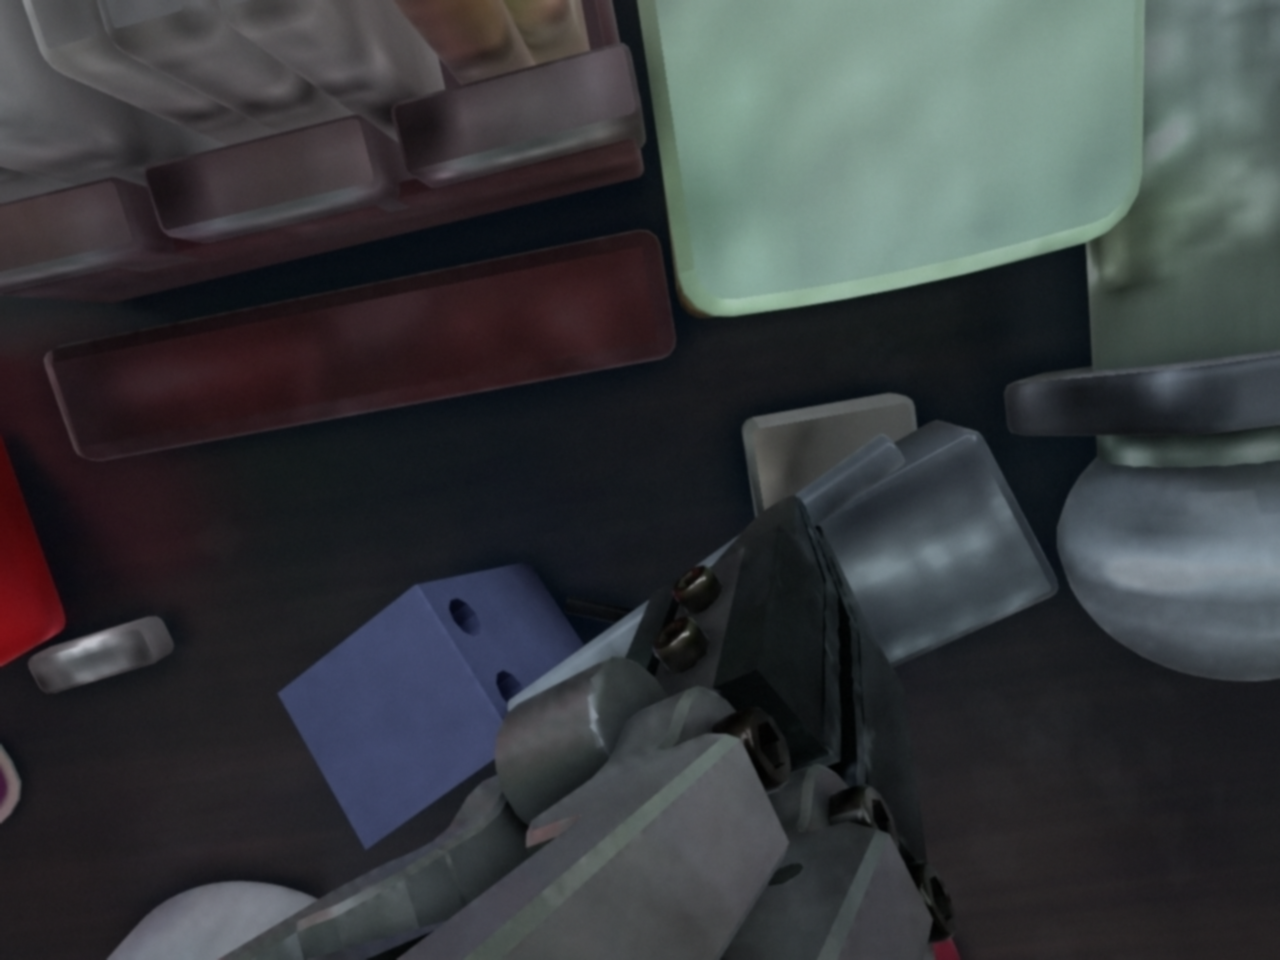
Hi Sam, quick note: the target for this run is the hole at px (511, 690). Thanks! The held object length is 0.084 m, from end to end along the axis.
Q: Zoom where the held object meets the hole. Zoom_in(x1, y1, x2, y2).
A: zoom_in(470, 620, 670, 820)
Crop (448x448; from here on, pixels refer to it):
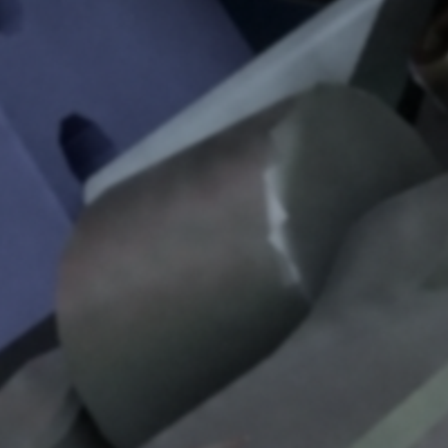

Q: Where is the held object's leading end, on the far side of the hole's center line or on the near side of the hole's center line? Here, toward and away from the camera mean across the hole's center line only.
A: near side

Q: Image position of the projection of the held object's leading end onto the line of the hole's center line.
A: (112, 144)

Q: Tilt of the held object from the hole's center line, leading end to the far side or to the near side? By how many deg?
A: far side, 0.9°

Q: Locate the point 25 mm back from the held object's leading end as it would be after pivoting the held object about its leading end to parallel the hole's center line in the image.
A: (334, 48)

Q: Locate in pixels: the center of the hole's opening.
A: (93, 158)

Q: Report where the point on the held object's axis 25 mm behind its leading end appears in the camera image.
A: (334, 50)

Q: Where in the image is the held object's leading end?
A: (106, 212)

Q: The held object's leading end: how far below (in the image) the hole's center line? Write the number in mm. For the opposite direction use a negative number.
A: 4.5

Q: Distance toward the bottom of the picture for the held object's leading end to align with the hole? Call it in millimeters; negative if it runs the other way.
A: -4.5

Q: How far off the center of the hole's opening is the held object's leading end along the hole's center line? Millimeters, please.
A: 2.3 mm

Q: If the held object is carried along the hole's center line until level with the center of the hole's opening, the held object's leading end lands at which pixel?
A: (86, 227)

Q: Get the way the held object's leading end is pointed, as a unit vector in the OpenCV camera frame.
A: [-0.78, 0.60, 0.18]

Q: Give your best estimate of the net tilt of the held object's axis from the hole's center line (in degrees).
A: 1.0°
